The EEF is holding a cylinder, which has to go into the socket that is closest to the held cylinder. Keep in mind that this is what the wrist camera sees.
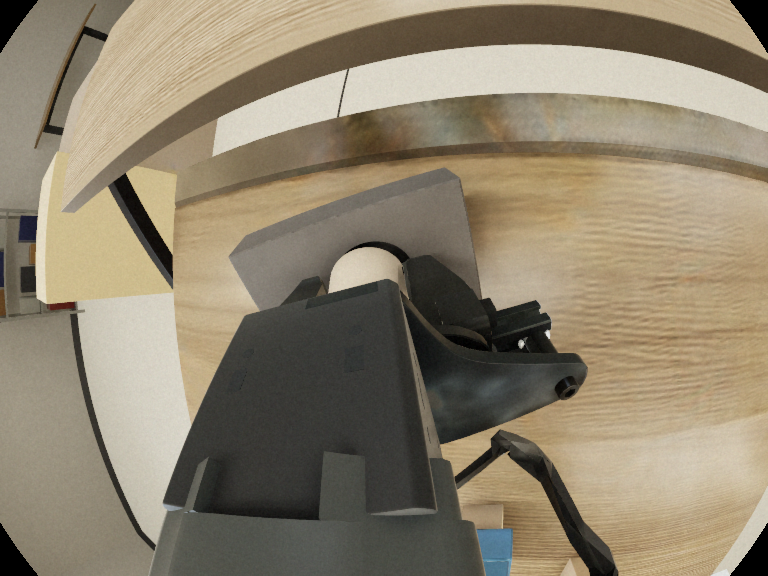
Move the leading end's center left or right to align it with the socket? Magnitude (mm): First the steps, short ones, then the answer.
Leading end at [368, 280], socket at [374, 277]
Gap along the axis ≈ 1.9 mm
Pushed straight in, it lands at [367, 277]
Its miss has a component of 6.8 px left
Scale that way ≈ 2.44 px/mm
Offset = 6.8 / 2.44 = 2.8 mm
Final answer: 2.8 mm right

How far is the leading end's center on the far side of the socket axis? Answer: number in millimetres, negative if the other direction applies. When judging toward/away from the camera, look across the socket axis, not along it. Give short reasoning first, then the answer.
Leading end at [368, 280], socket at [374, 277]
Gap along the axis ≈ 1.9 mm
Pushed straight in, it lands at [367, 277]
Its miss has a component of 0.3 px towards the camera
Scale that way ≈ 2.12 px/mm
Offset = 0.3 / 2.12 = 0.1 mm
Final answer: -0.1

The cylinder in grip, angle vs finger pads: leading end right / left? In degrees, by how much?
Unclear from this view: probably between 22° left and 52° right. A closer look or another angle would help.

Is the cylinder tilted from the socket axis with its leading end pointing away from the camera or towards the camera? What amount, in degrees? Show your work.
Leading end at [368, 280]
10 mm back along its center line: [368, 293]
If it were straight, that would be at [368, 293]
The difference has a component of 0.2 px away from the camera
At about 2.24 px/mm, that's 0.2 / 2.24 = 0.1 mm
Its rear end leans asin(0.1 / 10) = 1° that way, so its leading end points towards the camera
Final answer: 1° towards
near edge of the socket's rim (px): [372, 240]
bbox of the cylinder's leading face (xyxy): [330, 246, 405, 310]
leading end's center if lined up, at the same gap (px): [374, 280]
